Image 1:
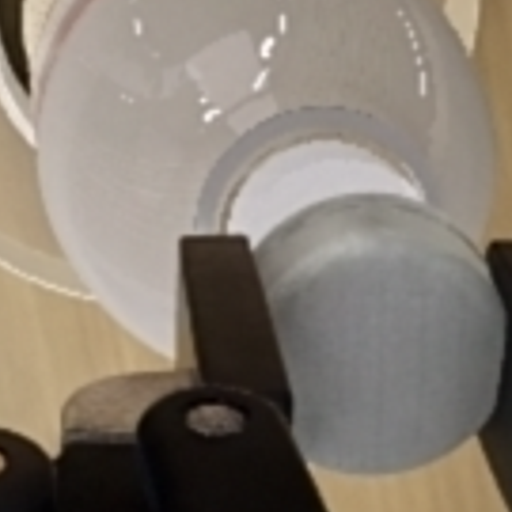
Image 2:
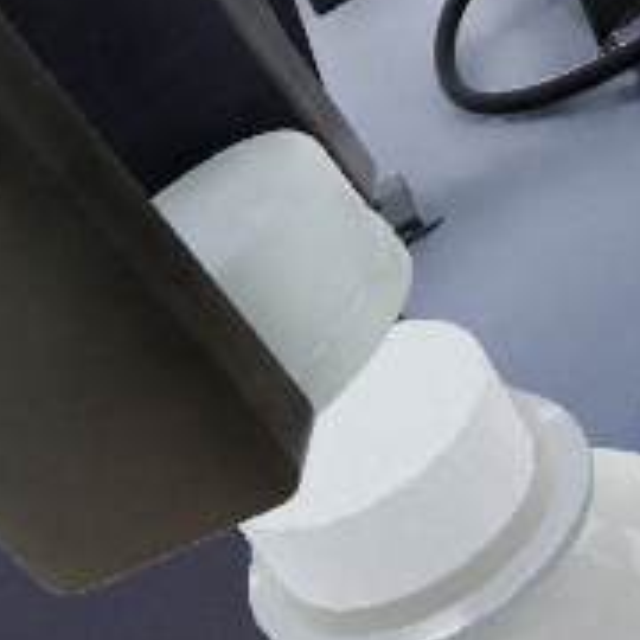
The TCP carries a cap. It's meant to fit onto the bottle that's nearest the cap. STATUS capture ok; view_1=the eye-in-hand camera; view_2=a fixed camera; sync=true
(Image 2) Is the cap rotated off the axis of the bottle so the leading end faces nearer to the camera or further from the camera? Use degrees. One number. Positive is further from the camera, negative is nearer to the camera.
-6
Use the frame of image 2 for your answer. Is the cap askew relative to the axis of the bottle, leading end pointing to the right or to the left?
Right
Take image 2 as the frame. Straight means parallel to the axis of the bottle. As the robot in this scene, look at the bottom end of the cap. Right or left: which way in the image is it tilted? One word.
right
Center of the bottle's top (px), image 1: [338, 258]
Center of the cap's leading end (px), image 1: [361, 313]
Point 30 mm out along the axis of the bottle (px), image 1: [405, 353]
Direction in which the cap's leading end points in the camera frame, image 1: [-0.02, -0.37, 0.93]
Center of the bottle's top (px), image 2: [344, 419]
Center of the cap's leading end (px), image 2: [248, 373]
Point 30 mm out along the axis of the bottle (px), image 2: [127, 82]
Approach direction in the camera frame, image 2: [0.54, 0.66, 0.53]
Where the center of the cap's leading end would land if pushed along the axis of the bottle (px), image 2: [297, 445]
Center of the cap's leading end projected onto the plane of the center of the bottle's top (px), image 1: [347, 291]
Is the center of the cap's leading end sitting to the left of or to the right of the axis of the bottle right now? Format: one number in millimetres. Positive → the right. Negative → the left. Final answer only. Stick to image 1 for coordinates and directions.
1.1
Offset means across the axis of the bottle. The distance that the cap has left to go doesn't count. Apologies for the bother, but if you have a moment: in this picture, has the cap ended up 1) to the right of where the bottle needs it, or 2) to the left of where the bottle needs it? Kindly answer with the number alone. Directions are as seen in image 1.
1
